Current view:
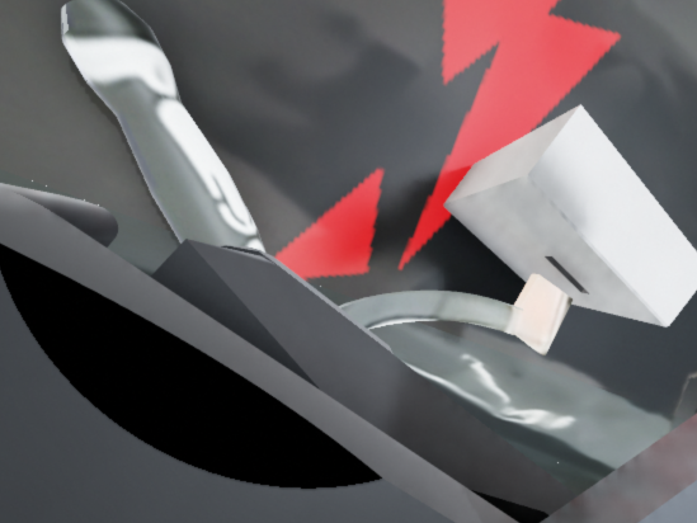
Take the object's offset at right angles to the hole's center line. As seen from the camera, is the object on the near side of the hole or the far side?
near
